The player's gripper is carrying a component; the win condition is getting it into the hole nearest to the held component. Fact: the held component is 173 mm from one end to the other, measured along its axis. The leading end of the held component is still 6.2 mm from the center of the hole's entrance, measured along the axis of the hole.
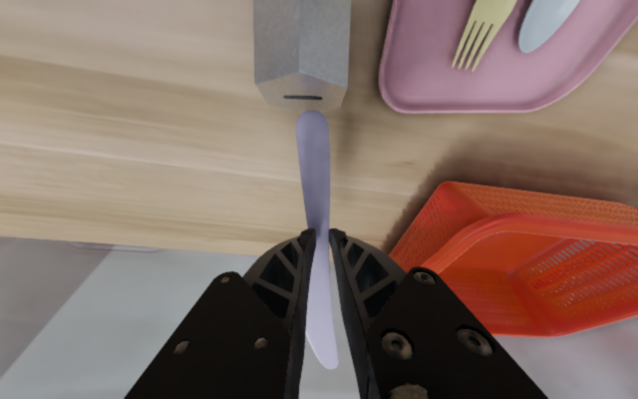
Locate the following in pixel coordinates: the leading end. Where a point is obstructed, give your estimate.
(311, 110)

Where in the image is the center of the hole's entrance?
(302, 97)

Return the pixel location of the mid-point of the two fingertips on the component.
(319, 241)

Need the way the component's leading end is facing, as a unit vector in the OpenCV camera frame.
[-0.03, -0.99, -0.14]

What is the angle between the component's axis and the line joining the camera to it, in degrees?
72

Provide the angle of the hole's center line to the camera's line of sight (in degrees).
69

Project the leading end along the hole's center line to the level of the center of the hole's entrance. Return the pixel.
(312, 99)

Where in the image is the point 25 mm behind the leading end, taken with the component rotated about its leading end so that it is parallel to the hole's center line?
(310, 154)

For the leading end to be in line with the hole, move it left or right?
Left

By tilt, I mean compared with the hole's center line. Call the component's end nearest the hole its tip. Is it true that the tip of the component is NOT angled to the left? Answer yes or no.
no
